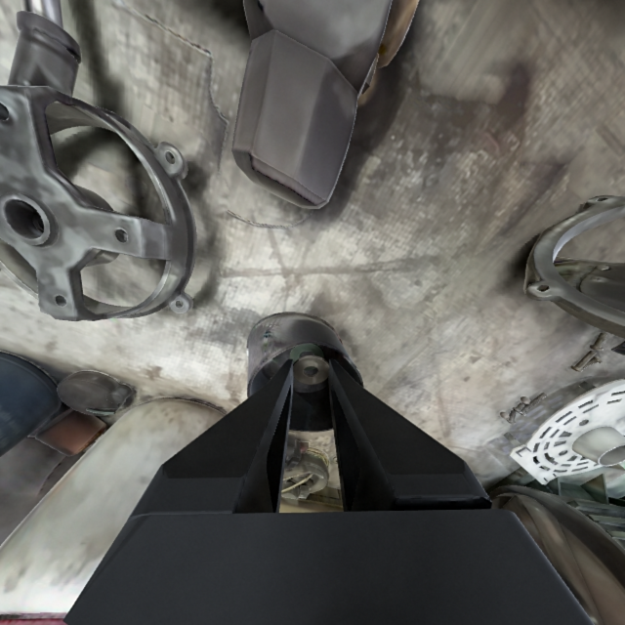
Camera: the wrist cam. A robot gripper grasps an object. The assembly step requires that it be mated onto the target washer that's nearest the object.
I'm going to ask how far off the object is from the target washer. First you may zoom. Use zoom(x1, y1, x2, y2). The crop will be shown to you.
zoom(240, 290, 360, 410)
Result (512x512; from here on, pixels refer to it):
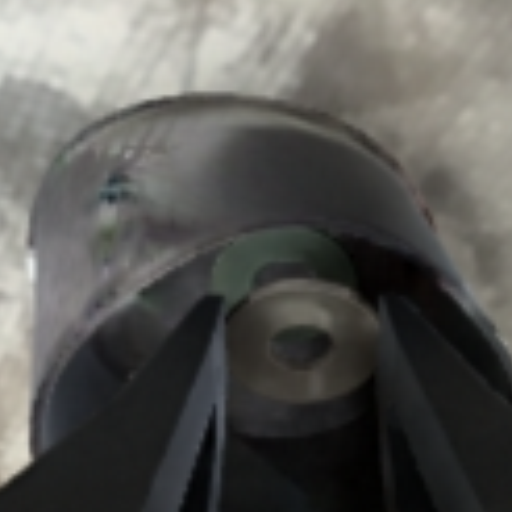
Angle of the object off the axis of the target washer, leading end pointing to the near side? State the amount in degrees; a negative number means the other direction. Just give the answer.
5.3
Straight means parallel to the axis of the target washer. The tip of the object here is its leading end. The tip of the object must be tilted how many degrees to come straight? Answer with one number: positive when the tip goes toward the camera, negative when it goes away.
-5.3°
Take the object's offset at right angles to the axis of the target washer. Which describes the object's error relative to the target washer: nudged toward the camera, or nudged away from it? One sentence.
It's nudged toward the camera.
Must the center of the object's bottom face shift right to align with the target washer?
No
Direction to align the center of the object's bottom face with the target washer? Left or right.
Left
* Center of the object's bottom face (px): [301, 338]
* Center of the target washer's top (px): [285, 286]
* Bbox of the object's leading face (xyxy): [220, 278, 382, 392]
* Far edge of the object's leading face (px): [302, 392]
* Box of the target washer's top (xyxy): [211, 224, 359, 344]
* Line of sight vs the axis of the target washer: 38.9°
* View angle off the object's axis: 47.7°
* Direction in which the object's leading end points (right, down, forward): [-0.02, -0.51, 0.86]
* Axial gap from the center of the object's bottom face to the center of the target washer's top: 23 mm
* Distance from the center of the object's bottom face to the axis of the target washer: 10 mm
